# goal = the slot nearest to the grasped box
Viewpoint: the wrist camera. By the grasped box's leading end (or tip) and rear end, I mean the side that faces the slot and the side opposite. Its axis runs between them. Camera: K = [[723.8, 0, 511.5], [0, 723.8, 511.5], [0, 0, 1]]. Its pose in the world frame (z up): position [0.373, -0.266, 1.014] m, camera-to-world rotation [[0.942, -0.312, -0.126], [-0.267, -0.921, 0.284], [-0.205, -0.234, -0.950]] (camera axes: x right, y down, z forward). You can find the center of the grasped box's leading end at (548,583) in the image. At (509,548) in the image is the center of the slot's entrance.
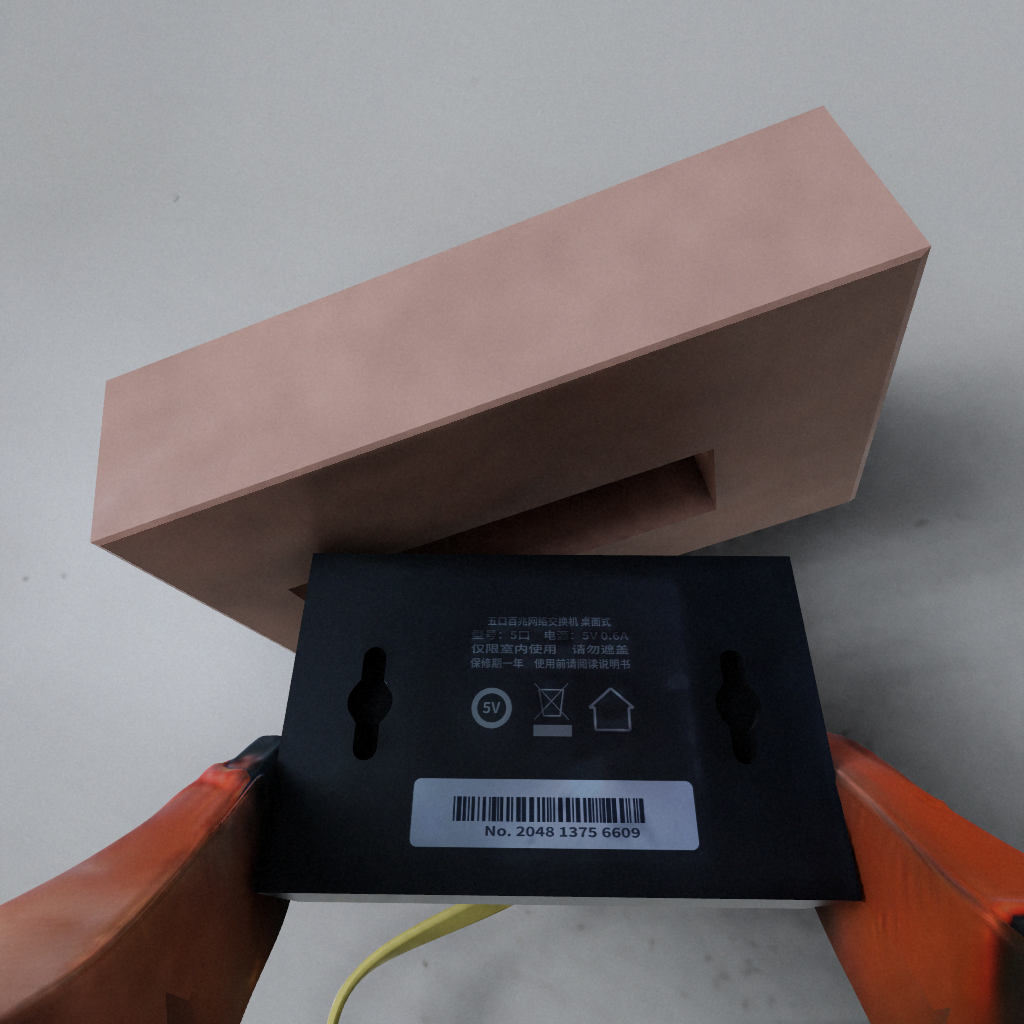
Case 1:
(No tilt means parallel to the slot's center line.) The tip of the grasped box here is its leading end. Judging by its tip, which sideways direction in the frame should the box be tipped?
Left
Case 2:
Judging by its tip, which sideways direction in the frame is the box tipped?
Right
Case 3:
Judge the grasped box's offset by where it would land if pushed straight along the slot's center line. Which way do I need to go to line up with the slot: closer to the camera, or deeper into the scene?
Deeper into the scene.
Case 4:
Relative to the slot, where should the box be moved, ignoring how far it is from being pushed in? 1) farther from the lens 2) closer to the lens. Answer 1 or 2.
1
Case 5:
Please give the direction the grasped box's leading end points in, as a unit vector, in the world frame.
[0.21, 0.93, -0.29]
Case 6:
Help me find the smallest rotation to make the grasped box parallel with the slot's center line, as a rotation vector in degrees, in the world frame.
[3, 3, 12]
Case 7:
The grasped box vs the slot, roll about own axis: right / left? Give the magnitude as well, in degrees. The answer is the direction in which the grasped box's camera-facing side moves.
15 deg right
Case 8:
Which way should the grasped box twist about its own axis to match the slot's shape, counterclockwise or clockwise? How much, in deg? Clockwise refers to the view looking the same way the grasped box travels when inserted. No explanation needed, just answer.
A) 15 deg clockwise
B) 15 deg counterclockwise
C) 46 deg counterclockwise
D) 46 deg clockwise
B
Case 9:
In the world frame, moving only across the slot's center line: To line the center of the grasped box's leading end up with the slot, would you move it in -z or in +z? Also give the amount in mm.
2.2 mm -z
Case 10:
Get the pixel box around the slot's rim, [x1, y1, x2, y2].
[287, 448, 716, 628]
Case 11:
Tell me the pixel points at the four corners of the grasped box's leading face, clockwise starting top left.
(313,553), (789,556), (753,609), (341,606)
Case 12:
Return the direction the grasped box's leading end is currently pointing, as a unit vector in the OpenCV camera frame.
[0.01, -0.86, 0.52]
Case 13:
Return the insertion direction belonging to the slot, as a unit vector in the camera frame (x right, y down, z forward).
[-0.21, -0.84, 0.51]
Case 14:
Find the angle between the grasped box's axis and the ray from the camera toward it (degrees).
65
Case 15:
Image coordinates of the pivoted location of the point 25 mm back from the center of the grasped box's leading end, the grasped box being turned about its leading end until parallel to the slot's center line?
(583,715)
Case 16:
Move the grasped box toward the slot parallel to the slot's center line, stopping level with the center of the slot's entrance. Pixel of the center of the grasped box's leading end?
(535,533)
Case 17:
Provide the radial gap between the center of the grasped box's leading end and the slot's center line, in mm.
6.3
